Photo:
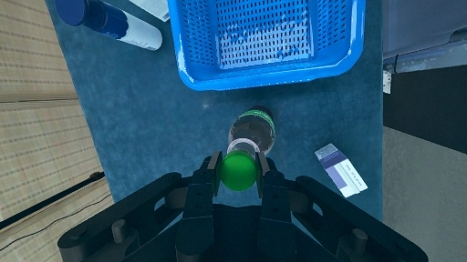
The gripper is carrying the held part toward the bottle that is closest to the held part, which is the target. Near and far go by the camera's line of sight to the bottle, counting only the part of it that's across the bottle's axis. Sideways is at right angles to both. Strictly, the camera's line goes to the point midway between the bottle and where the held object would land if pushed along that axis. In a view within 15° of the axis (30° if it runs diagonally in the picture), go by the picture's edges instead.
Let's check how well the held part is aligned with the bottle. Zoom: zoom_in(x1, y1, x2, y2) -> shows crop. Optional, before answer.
zoom_in(200, 130, 300, 230)
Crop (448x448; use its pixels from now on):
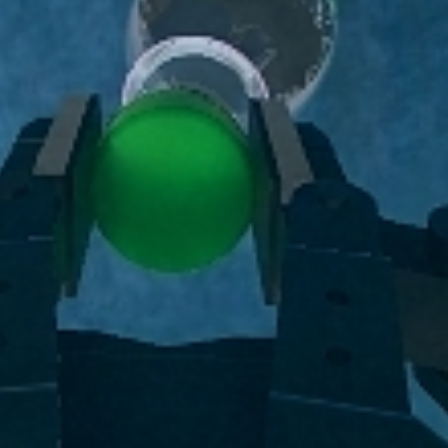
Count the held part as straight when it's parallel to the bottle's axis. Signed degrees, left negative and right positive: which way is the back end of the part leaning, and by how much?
+5°
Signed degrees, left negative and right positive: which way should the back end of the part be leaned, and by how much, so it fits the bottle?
-5°
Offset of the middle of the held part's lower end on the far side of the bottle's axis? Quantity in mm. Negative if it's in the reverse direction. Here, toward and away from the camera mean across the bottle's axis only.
3
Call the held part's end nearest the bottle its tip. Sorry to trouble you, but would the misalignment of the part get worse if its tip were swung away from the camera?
Yes
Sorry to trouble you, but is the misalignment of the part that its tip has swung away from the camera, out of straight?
Yes
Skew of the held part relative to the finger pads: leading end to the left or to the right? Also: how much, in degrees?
0°
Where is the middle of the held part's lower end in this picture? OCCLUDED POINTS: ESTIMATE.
(173, 166)
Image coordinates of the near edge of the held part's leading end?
(203, 94)
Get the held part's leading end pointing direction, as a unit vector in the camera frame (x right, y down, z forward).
[0.04, -0.06, 1.00]
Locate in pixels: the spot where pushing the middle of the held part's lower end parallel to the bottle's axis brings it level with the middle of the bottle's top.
(179, 151)
